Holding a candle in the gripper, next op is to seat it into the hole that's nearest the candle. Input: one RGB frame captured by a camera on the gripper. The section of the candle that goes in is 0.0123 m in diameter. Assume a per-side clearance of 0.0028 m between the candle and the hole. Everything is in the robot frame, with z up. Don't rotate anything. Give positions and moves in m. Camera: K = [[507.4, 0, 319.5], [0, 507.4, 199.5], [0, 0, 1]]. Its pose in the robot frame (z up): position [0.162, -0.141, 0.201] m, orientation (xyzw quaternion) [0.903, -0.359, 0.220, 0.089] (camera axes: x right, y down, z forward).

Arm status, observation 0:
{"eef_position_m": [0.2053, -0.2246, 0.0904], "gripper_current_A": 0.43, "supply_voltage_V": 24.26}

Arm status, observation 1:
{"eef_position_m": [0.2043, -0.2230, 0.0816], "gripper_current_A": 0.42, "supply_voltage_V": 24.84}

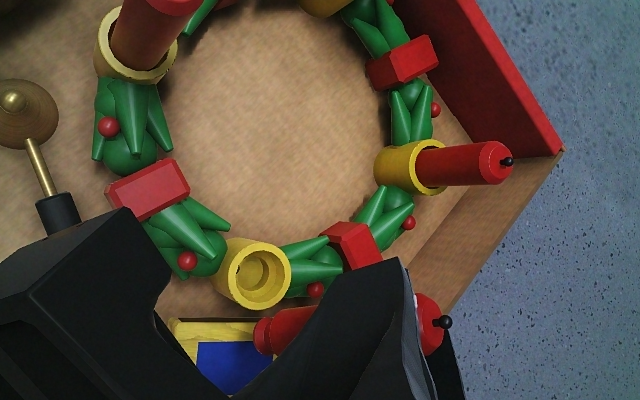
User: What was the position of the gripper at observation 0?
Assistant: [0.2053, -0.2246, 0.0904]
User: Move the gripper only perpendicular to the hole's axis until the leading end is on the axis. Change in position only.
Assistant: [0.0149, 0.0101, 0.0000]
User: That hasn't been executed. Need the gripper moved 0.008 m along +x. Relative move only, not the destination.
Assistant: [0.0080, 0.0000, 0.0000]
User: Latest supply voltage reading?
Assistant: 24.84 V
